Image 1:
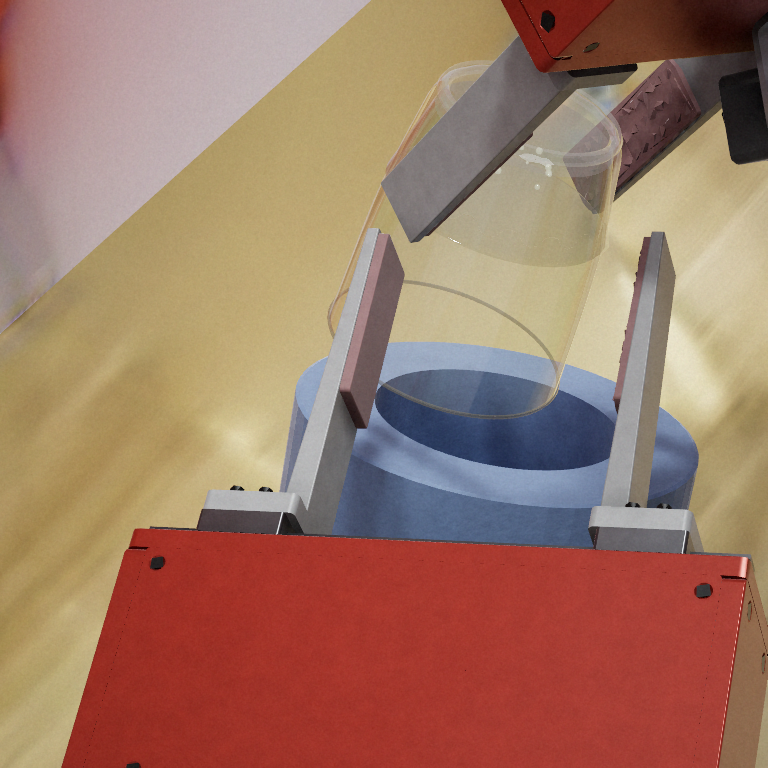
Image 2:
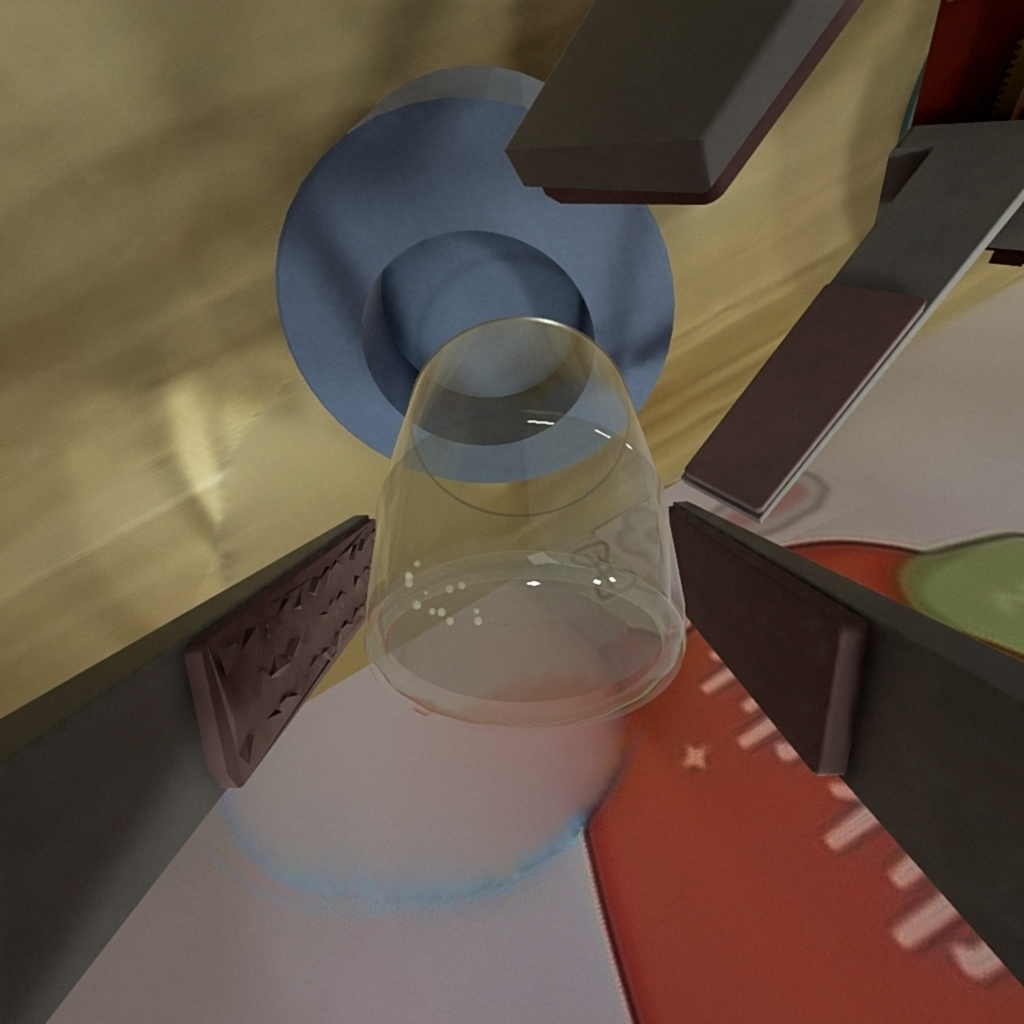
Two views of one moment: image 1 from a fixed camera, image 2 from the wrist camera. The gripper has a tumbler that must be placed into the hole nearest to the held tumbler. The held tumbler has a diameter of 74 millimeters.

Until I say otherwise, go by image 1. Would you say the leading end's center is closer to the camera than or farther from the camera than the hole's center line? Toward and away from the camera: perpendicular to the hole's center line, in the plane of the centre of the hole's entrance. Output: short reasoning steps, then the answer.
Image 1: leading end at (443, 348), hole at (497, 417)
Image 2: leading end at (519, 433), hole at (479, 362)
Let g be the gap along the axis, d the offset away from image 1's camera, and s the offset to the right in image 1
s ≈ -20.0 mm
In image 1 it looks 17.7 mm out along the axis: 0.93 g + 0.37 d = 17.7
In image 2 it looks 15.3 mm across the axis (right is positive): -0.59 d - 0.8 s = 15.3
Solving: g = 18.6 mm, d = 1.2 mm
Answer: Farther
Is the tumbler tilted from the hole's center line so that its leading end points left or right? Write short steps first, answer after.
Leading end at (443, 348)
50 mm back along its center line: (494, 208)
If it were straight, that would be at (471, 193)
The difference has a component of 25.9 px right
At about 3.38 px/mm, that's 25.9 / 3.38 = 7.7 mm
Its rear end leans asin(7.7 / 50) = 9° that way, so its leading end points left
Answer: Left
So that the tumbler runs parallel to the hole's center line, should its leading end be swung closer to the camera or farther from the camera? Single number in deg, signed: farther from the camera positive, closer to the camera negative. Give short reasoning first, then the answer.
If it were straight, the tumbler would be seen about 70° from end-on
It's seen about 61° from end-on
Its rear end leans 70 - 61 = 9° closer to the camera, so its leading end points farther from the camera
Answer: -9
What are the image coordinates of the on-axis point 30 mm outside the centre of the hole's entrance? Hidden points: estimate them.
(514, 327)
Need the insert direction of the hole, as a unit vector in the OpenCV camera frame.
[-0.16, 0.92, 0.36]
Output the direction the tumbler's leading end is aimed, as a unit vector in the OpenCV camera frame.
[-0.29, 0.82, 0.50]
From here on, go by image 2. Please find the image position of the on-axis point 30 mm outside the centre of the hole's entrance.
(474, 421)
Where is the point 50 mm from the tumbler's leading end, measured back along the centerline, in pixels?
(521, 536)
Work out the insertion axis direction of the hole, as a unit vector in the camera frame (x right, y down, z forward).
[0.00, -0.80, 0.60]
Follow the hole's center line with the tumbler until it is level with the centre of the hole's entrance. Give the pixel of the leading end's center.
(518, 399)
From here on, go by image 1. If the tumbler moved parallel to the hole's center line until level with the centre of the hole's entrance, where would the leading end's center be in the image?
(433, 404)
